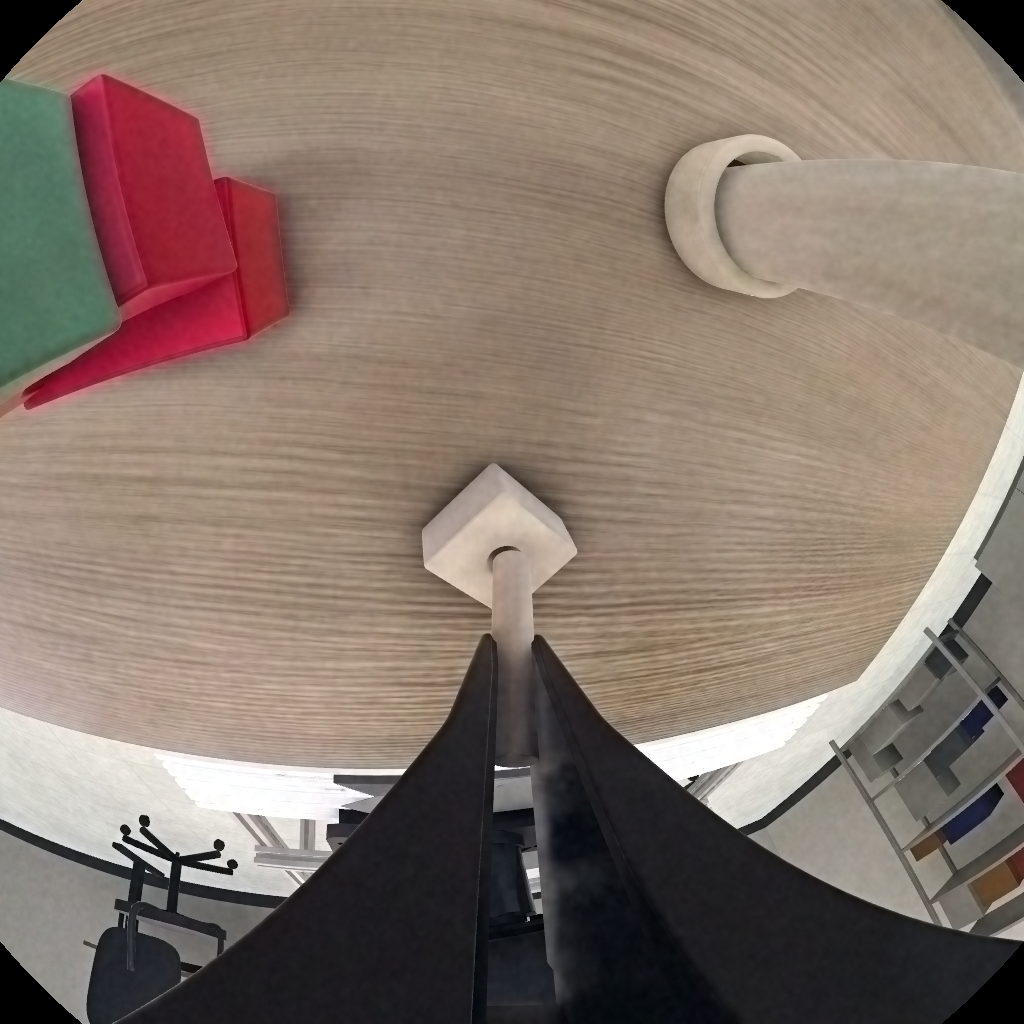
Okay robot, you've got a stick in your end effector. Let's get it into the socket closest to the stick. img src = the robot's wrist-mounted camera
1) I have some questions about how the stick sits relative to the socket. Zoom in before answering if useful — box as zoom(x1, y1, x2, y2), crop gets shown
zoom(400, 470, 610, 680)
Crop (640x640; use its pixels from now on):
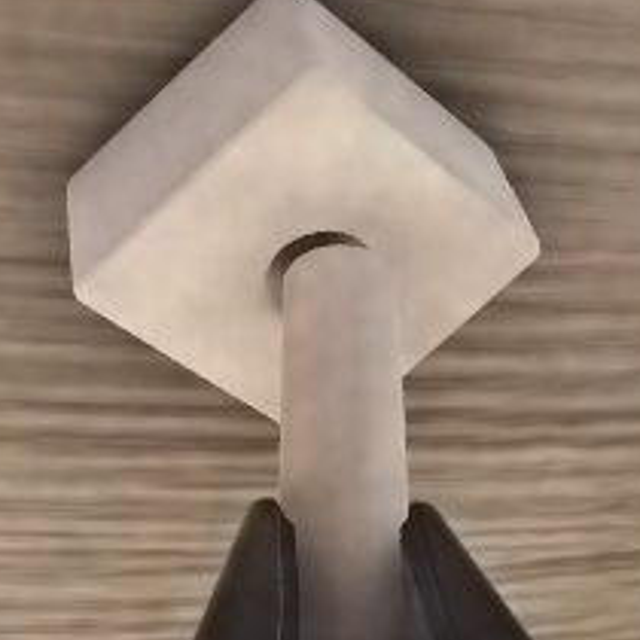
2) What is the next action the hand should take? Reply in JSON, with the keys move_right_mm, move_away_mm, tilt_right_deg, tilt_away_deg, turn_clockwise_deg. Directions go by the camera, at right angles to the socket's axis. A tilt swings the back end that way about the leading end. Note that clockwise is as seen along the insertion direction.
{"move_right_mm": -1.4, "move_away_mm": 4.1, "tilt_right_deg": 13, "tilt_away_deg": -8, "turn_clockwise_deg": 0}
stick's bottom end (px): (340, 280)
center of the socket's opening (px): (322, 280)
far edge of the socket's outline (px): (334, 321)
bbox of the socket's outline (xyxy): [266, 234, 377, 323]
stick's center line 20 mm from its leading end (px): (343, 494)
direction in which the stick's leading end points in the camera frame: [-0.01, -0.68, 0.73]
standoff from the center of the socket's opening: 5.6 mm
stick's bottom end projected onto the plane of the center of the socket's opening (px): (326, 238)
